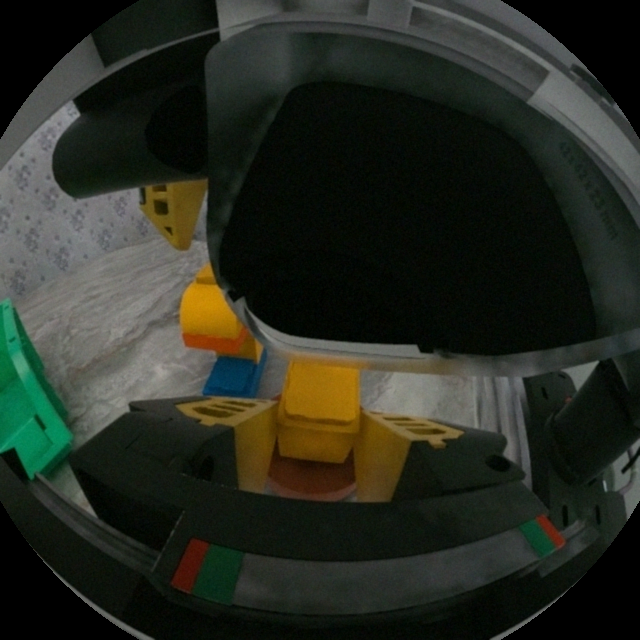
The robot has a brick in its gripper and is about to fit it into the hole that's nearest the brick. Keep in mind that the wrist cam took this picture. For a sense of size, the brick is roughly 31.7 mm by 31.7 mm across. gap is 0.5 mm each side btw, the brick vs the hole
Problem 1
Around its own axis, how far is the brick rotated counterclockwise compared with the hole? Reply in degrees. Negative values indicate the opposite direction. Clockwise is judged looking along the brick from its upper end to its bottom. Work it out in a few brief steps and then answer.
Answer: Across its bottom, its midline runs from (285, 428) to (344, 435)
Matched to the hole, that would run from (285, 430) to (344, 434)
So it's rolled about 3° clockwise
Answer: -3
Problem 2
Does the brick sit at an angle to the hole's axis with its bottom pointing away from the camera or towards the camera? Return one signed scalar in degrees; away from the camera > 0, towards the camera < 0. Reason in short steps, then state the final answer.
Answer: Bottom at (314, 432)
30 mm back along its center line: (319, 405)
If it were straight, that would be at (319, 398)
The difference has a component of 6.4 px towards the camera
At about 1.77 px/mm, that's 6.4 / 1.77 = 3.6 mm
Its upper end leans asin(3.6 / 30) = 7° that way, so its bottom points away from the camera
Answer: 7
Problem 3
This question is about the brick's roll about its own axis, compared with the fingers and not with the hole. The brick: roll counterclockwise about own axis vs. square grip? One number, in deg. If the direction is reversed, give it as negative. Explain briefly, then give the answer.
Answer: Across its bottom, its midline runs from (285, 428) to (344, 435)
Square in the fingers, that would run from (285, 429) to (344, 435)
So it's rolled about 1° clockwise
Answer: -1
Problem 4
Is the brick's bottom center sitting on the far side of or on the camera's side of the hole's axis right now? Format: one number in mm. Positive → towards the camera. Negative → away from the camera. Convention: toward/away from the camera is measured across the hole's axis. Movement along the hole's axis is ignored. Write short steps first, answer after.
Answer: Bottom at (314, 432), hole at (314, 433)
Gap along the axis ≈ 4.2 mm
Pushed straight in, it lands at (314, 436)
Its miss has a component of 3.0 px towards the camera
Scale that way ≈ 1.54 px/mm
Offset = 3.0 / 1.54 = 1.9 mm
Answer: 1.9
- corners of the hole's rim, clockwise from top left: (288, 407), (343, 411), (345, 461), (281, 457)
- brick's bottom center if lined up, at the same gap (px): (315, 429)
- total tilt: 7 degrees
